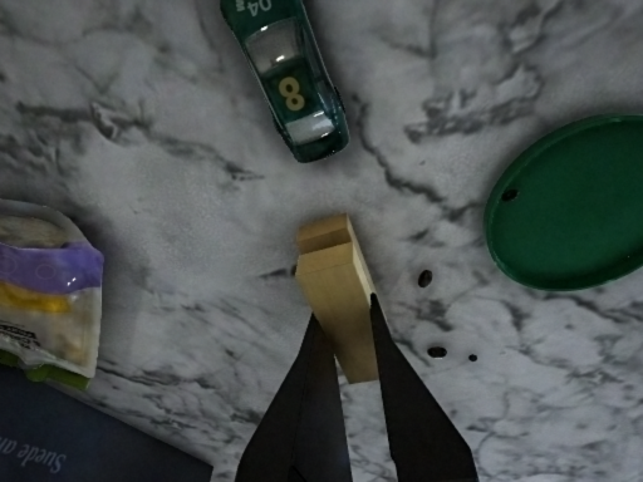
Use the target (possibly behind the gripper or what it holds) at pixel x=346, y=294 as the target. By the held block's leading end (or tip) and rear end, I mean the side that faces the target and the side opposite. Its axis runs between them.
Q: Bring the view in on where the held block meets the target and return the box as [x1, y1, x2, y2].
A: [230, 200, 460, 430]
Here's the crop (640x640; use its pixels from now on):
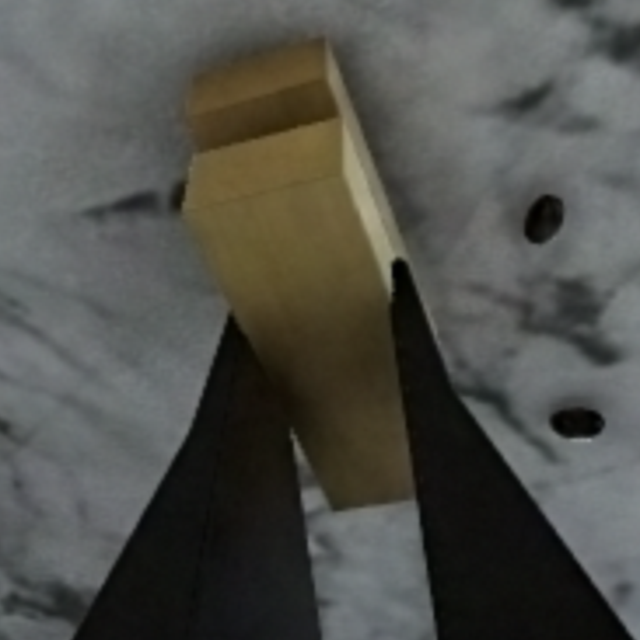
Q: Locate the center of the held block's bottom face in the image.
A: (337, 302)
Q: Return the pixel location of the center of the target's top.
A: (325, 262)
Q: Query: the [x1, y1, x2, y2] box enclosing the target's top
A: [179, 74, 447, 411]
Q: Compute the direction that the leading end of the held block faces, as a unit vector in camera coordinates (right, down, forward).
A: [0.07, -0.54, 0.84]
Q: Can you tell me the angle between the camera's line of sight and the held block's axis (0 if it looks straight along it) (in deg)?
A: 44 deg
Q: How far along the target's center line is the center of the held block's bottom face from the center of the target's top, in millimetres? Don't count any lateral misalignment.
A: 8.2 mm
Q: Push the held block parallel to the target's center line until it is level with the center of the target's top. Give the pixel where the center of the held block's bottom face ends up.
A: (335, 270)
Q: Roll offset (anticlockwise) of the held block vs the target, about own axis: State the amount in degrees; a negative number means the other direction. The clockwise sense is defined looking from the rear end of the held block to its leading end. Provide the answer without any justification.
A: -1
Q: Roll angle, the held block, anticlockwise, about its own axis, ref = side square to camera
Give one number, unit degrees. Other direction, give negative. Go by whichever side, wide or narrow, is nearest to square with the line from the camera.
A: 17
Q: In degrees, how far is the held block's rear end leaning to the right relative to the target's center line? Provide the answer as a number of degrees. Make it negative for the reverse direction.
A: -1
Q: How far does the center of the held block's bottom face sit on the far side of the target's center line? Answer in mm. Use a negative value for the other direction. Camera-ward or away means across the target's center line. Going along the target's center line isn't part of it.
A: 2.0
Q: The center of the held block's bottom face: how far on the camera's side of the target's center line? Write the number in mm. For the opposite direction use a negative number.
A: -2.0
